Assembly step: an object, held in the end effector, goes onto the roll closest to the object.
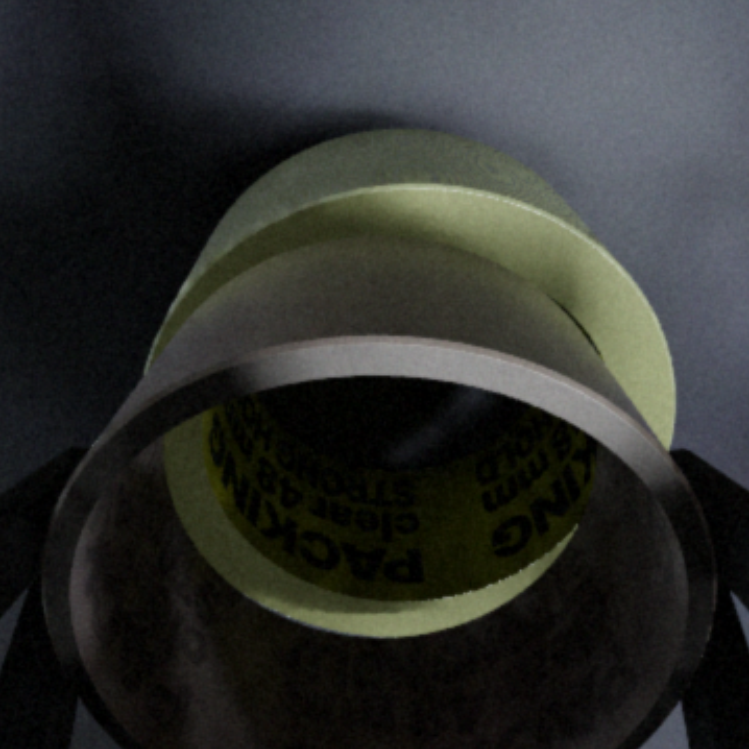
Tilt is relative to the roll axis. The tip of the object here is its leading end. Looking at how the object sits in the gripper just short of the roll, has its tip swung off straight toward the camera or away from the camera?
Its tip has swung 6° away from the camera.
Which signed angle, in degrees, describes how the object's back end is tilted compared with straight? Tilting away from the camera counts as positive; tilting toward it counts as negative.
-6°
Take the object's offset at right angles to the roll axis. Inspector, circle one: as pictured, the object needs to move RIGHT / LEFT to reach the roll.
Right
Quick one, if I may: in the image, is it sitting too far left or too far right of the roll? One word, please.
left
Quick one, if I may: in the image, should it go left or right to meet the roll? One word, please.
right
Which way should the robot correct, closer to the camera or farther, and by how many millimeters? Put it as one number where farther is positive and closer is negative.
+0.7 mm
